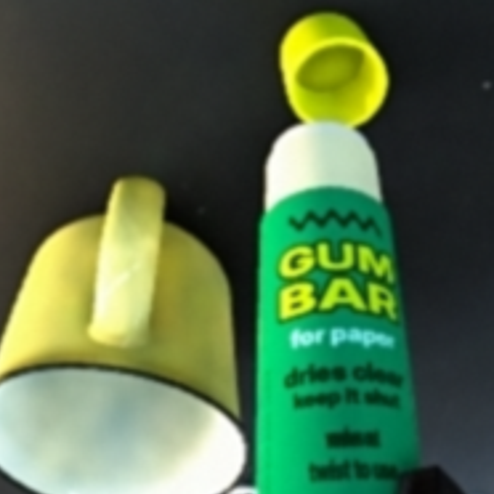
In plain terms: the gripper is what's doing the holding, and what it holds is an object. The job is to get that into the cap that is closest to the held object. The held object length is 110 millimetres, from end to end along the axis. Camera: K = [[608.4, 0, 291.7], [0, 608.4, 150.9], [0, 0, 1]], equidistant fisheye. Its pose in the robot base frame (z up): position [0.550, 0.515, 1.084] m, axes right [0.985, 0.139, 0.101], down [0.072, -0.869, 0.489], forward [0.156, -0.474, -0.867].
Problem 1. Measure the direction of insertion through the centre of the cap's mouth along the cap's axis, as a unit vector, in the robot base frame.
[0.00, 0.00, -1.00]

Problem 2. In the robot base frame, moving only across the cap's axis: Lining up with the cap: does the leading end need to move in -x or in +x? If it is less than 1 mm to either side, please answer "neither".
+x

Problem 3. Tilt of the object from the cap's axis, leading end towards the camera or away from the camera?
towards

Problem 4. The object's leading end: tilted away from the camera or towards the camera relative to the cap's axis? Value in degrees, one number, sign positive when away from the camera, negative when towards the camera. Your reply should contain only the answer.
-13.5

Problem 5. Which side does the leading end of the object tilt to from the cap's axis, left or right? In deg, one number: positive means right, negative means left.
+9.7

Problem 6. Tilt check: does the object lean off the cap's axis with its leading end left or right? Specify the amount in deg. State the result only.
9.7° right

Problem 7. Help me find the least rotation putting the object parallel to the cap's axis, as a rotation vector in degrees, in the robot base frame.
[-16, 3, 0]
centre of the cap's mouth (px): x=338, y=85
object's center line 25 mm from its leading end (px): x=325, y=233
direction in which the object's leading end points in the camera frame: [-0.01, -0.71, 0.70]
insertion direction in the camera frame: [-0.10, -0.49, 0.87]
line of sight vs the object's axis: 45.7°
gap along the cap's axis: 35 mm
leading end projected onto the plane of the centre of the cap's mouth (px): x=304, y=98
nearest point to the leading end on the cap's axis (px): x=361, y=140
